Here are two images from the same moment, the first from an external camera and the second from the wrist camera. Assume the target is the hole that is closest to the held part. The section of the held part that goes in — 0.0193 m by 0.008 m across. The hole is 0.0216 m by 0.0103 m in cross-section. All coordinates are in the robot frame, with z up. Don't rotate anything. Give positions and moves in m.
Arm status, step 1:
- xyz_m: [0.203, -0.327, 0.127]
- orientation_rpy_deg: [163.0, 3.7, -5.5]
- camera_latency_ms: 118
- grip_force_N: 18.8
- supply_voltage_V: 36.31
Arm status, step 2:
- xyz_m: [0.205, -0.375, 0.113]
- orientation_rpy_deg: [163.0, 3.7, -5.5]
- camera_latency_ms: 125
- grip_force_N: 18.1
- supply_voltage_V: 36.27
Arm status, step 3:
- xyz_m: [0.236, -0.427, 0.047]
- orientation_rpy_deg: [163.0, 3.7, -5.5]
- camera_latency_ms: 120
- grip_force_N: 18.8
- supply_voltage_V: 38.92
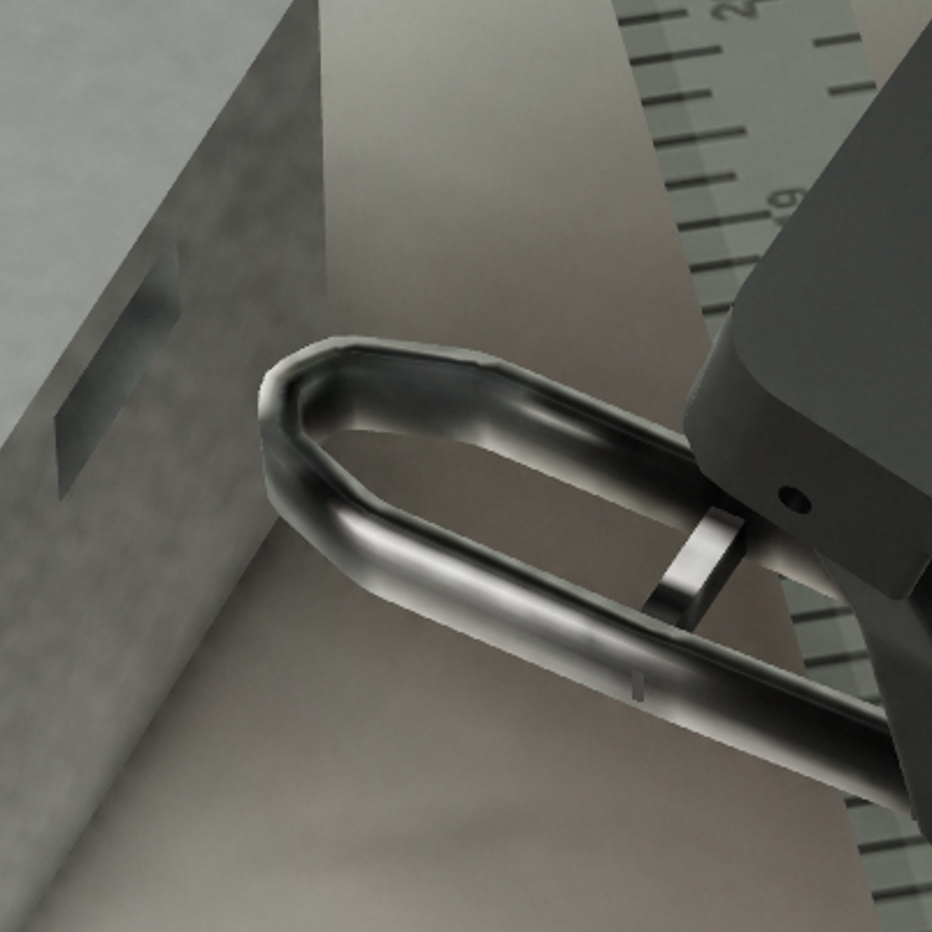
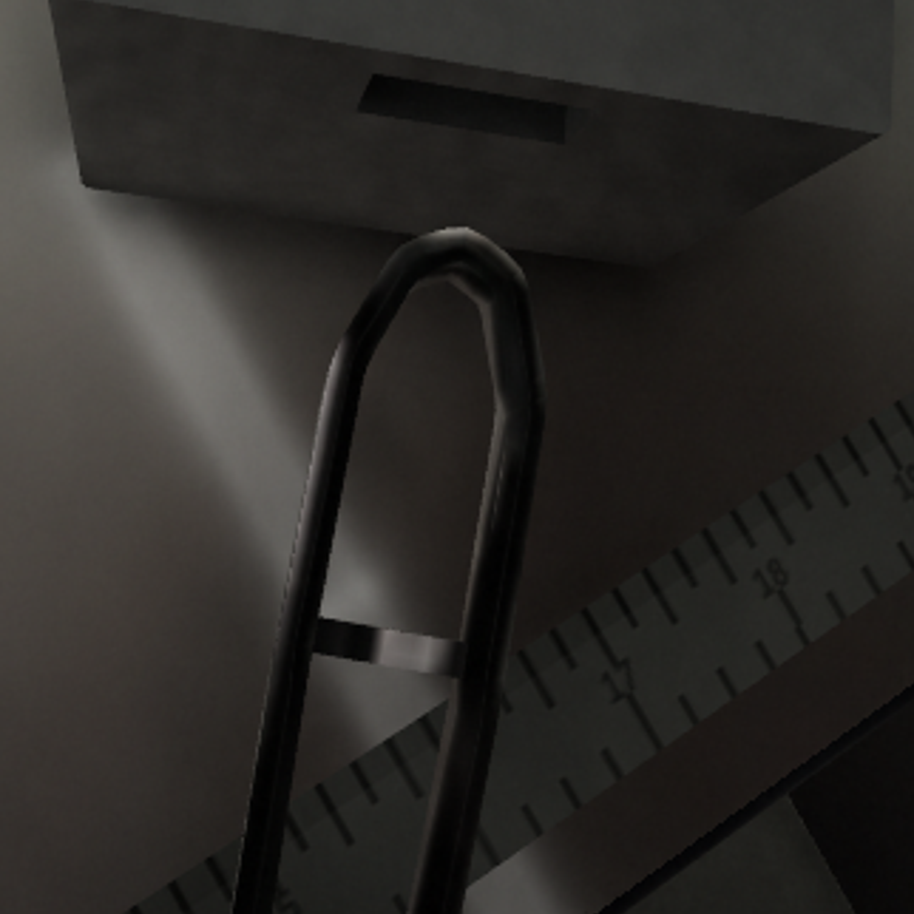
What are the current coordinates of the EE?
[0.236, -0.427, 0.047]
